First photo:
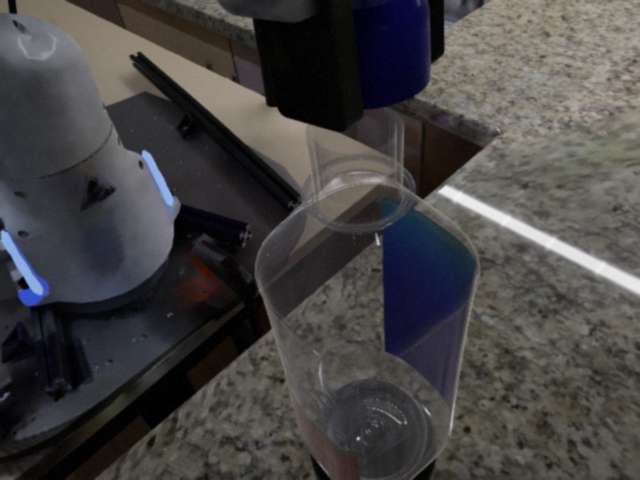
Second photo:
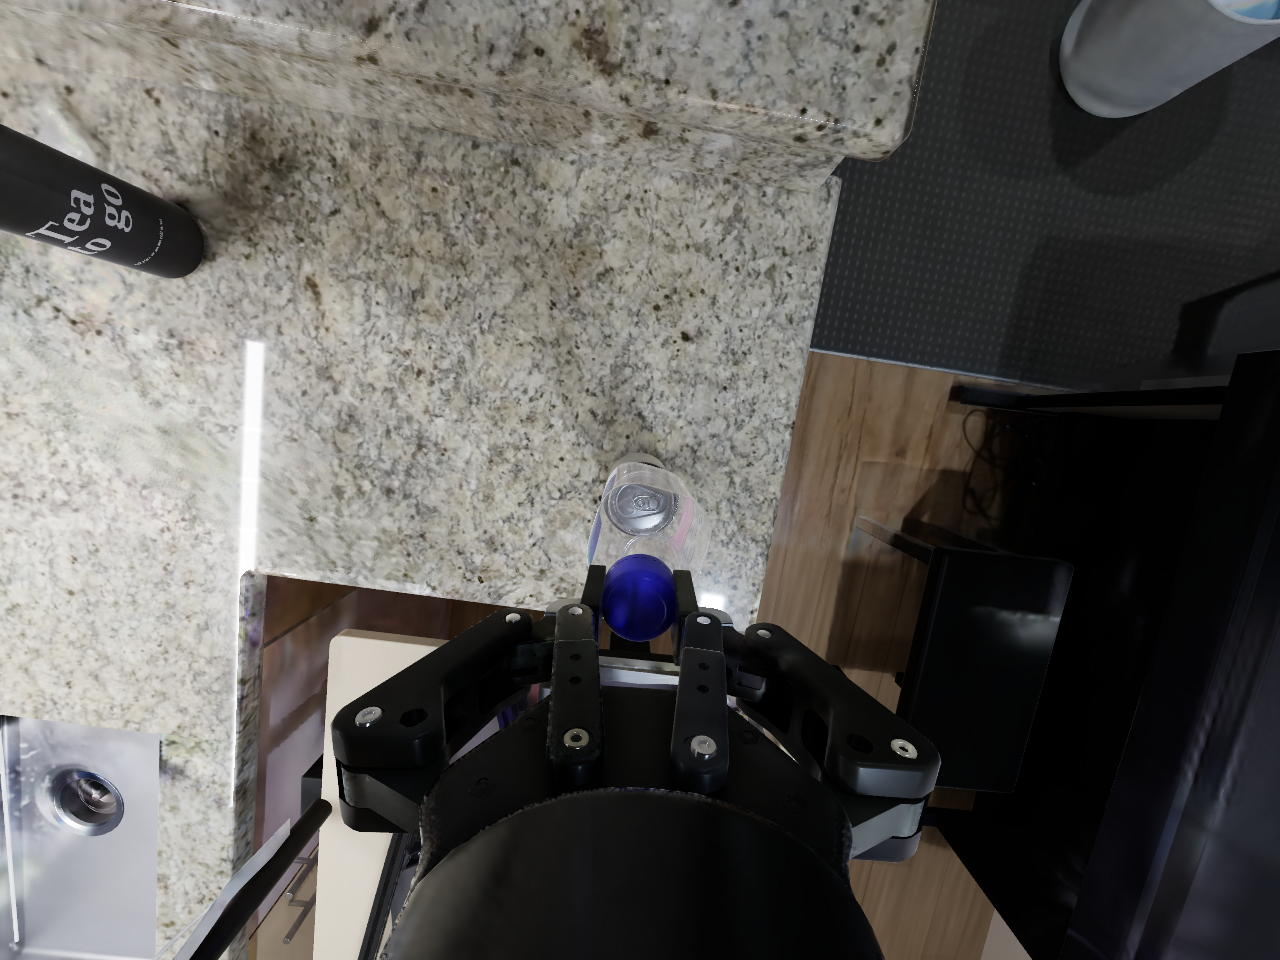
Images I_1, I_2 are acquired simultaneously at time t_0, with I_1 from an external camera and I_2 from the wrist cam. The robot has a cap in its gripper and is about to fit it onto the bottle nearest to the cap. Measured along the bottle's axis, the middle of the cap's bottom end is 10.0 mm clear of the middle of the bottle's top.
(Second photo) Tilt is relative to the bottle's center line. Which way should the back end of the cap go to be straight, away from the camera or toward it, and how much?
Toward the camera, 3 degrees.
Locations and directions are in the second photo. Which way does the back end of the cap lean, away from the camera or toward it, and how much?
Away from the camera, 3 degrees.
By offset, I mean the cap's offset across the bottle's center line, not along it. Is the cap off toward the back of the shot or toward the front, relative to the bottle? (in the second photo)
Toward the front
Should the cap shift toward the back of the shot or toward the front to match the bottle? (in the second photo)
Toward the back
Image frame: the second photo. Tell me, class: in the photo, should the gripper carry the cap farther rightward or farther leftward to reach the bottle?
It should carry it farther rightward.
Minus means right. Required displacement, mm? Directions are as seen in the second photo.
-7.0 mm
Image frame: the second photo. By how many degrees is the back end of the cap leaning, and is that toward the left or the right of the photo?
2°, toward the left.
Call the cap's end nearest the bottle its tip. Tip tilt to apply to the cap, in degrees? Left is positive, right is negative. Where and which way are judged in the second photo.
+2°
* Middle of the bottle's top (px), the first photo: (354, 127)
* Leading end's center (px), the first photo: (368, 79)
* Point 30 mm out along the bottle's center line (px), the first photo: (347, 10)
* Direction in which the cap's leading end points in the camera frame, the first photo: [0.12, 0.73, 0.67]
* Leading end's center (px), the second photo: (639, 587)
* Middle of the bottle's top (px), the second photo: (654, 579)
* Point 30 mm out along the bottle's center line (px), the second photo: (659, 607)
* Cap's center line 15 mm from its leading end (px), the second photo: (639, 604)
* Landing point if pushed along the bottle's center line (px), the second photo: (639, 579)
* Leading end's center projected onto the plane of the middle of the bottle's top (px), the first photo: (369, 114)
